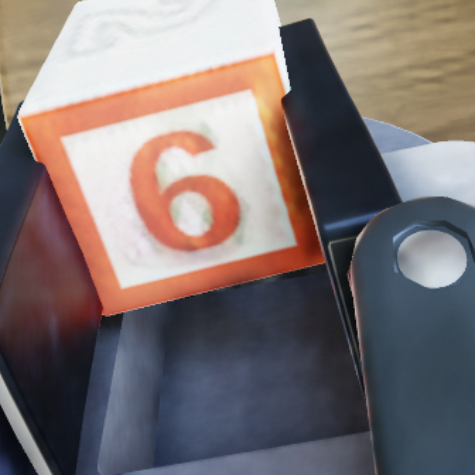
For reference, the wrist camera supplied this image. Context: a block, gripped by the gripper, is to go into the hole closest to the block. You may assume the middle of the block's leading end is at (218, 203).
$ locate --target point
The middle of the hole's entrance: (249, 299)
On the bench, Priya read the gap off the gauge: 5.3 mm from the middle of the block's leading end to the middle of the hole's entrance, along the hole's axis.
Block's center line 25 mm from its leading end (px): (169, 50)
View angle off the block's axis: 52 deg
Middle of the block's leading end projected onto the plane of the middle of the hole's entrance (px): (227, 232)
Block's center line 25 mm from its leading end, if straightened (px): (173, 55)
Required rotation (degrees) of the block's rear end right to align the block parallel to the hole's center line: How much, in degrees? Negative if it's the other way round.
1
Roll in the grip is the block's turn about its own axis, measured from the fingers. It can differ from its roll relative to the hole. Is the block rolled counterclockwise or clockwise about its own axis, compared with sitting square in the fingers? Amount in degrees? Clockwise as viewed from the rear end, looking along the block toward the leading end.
Clockwise, 3 deg
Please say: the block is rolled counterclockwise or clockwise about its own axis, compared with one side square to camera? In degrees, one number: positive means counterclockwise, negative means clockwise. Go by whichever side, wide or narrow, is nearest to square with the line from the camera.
-13
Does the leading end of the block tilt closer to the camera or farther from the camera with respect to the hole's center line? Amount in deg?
Closer, 4 deg
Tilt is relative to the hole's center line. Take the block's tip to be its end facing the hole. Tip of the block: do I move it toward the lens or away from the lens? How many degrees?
Away from the lens, 4°
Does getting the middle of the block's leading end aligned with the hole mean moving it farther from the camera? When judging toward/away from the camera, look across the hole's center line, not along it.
No
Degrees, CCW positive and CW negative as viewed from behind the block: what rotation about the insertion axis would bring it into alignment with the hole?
-2°
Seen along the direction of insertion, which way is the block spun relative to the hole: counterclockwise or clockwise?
It's spun counterclockwise.
